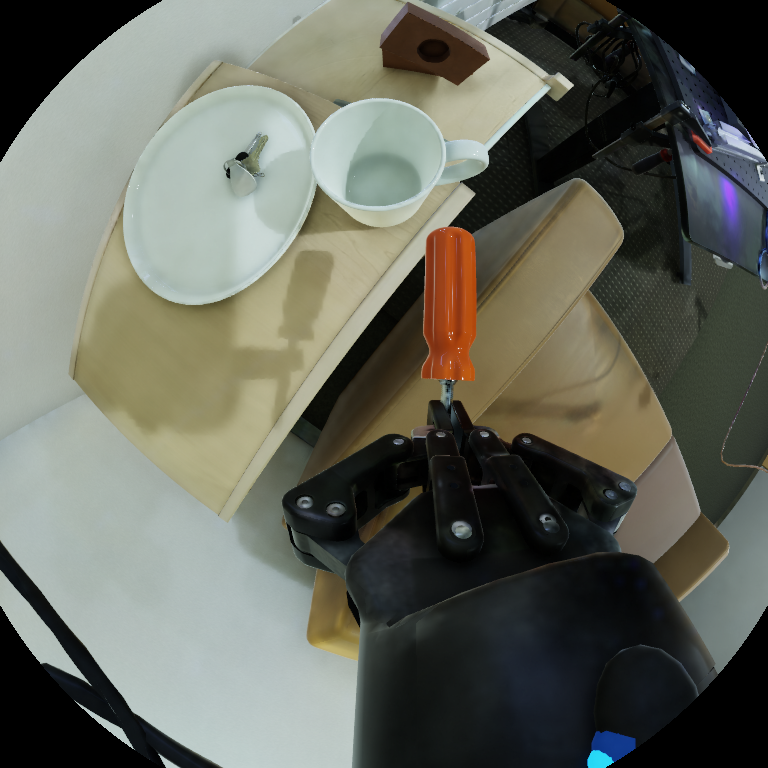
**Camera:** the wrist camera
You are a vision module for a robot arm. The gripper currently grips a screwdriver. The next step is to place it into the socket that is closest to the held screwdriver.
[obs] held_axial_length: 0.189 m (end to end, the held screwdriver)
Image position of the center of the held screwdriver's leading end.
(450, 234)
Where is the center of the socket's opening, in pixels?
(433, 51)
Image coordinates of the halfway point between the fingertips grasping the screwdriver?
(443, 415)
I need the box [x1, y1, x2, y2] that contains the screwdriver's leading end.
[428, 224, 471, 243]
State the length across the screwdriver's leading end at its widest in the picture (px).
43 px
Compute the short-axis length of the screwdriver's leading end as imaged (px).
19 px
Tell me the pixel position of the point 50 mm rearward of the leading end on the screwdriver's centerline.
(450, 316)
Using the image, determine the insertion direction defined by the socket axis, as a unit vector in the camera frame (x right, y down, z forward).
[0.04, -1.00, -0.01]
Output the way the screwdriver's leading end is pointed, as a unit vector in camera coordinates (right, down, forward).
[0.05, -1.00, -0.02]
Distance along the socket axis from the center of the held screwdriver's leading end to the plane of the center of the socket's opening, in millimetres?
Hard to tell from this far: about 217 to 255 mm. A closer look would settle it.
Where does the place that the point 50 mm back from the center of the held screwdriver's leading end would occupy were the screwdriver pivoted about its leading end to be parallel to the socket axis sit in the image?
(450, 316)
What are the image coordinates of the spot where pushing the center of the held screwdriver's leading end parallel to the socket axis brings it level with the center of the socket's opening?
(435, 44)
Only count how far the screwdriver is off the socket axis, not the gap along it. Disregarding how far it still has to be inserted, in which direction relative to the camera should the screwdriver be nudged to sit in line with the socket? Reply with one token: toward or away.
away
